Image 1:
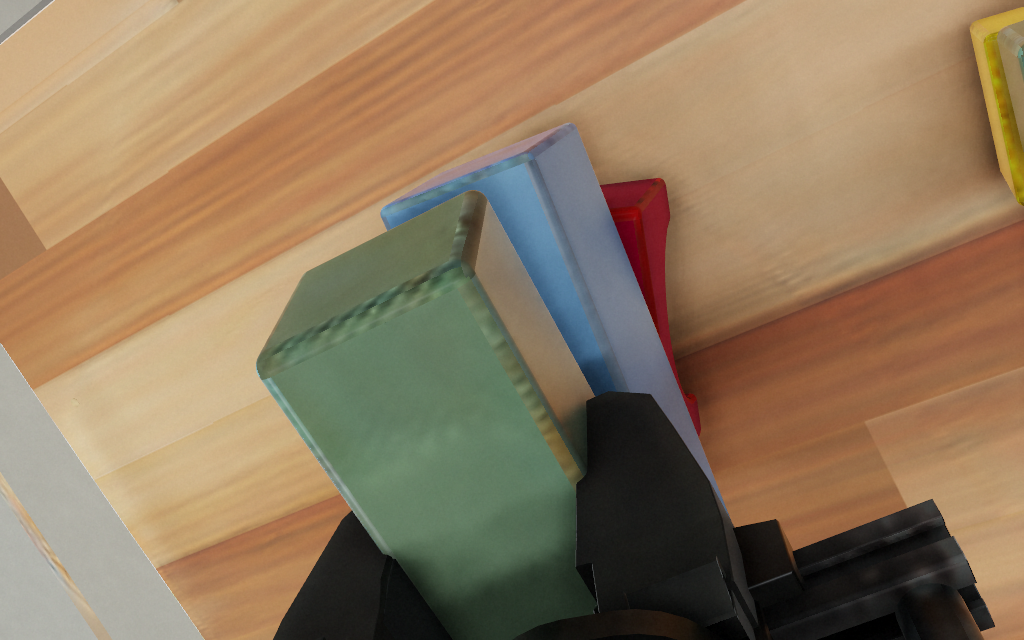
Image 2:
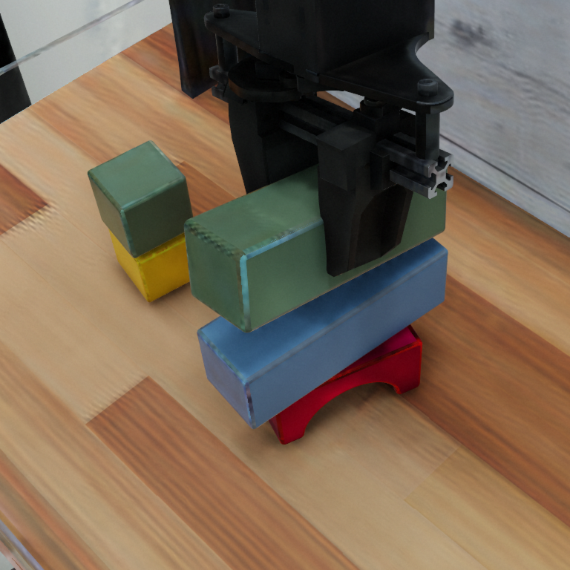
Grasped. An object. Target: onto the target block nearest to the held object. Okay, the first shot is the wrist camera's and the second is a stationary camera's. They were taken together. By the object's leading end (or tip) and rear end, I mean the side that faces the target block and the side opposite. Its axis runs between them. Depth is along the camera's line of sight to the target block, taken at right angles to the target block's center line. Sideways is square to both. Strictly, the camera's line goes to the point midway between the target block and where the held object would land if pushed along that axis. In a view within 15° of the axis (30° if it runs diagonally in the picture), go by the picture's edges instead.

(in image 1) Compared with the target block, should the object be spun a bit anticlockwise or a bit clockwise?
clockwise

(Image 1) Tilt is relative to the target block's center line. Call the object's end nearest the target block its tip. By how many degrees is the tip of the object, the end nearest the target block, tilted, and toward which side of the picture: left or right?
16.0° to the left

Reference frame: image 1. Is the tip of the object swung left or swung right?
It's swung left.

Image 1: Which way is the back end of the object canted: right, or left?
It's canted right.
